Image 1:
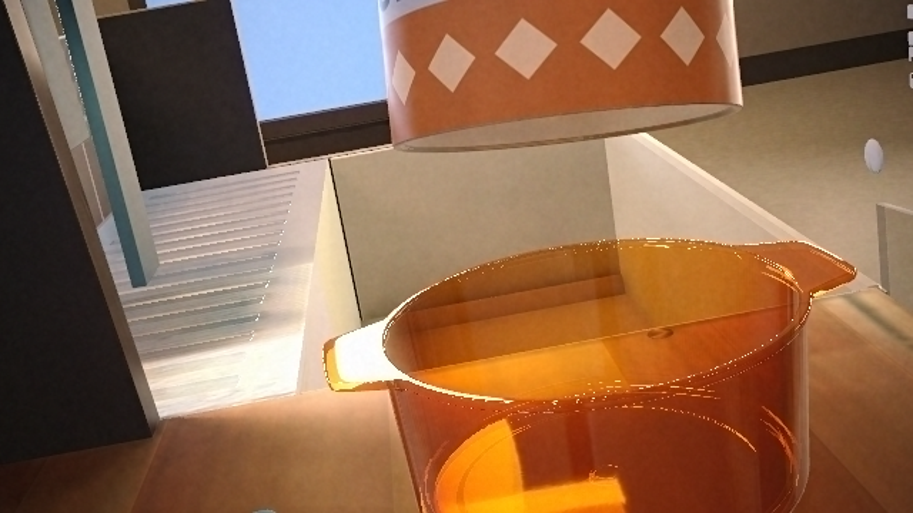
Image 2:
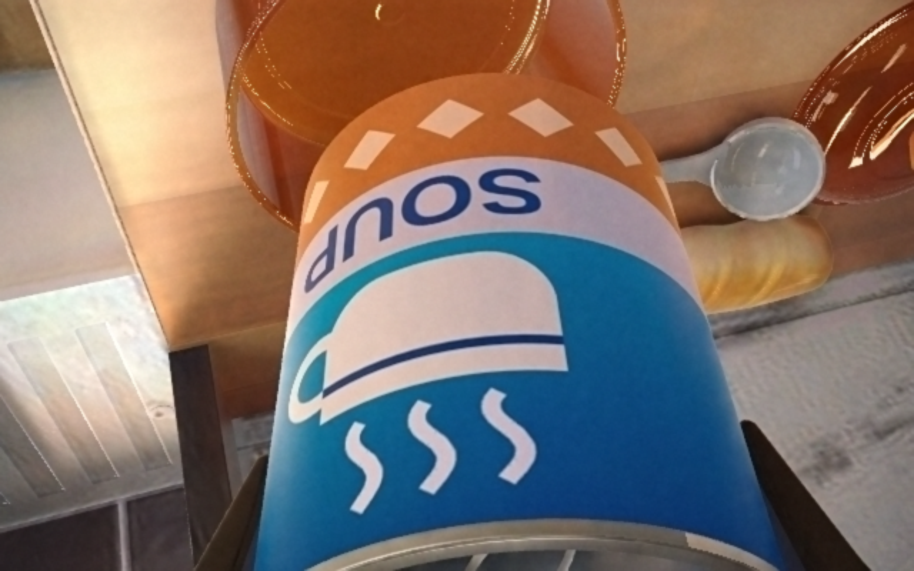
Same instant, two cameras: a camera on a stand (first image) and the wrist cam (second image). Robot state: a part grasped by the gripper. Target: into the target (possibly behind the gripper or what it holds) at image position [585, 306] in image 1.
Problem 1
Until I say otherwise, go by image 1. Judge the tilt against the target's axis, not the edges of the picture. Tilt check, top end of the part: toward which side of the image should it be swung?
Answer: Left
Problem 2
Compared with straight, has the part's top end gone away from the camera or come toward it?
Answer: Away
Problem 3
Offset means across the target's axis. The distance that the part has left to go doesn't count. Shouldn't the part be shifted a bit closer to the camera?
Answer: Yes
